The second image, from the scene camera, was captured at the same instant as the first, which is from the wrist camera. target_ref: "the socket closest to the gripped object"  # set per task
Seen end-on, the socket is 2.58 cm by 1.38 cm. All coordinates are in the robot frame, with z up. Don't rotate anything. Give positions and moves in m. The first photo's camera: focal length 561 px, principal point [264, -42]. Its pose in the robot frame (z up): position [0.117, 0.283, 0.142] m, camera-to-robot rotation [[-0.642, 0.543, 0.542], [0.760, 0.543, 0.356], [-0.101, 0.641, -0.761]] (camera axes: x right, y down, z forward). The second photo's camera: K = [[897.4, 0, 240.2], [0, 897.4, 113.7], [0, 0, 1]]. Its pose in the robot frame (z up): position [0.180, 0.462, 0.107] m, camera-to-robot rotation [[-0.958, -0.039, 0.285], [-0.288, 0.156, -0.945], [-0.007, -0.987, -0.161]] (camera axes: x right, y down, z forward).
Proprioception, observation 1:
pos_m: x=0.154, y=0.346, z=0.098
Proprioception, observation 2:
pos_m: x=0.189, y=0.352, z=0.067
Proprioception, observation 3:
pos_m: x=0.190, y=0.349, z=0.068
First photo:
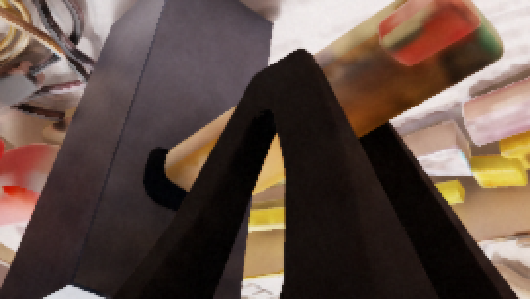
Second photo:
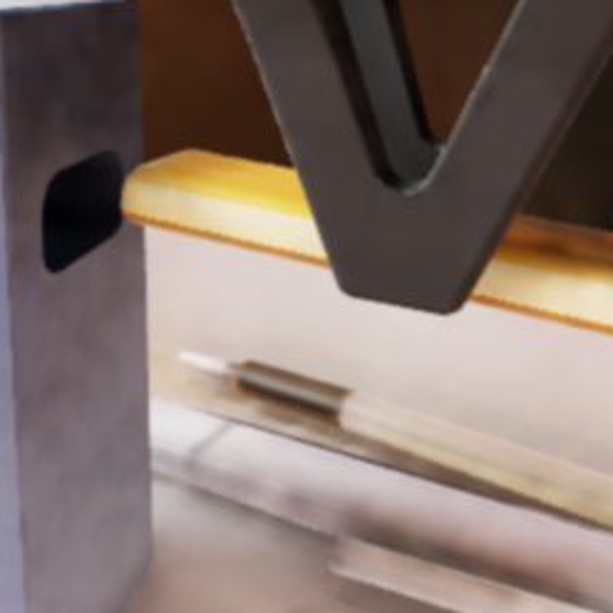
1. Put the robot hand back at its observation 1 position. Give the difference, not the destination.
x=-0.036, y=-0.003, z=0.030
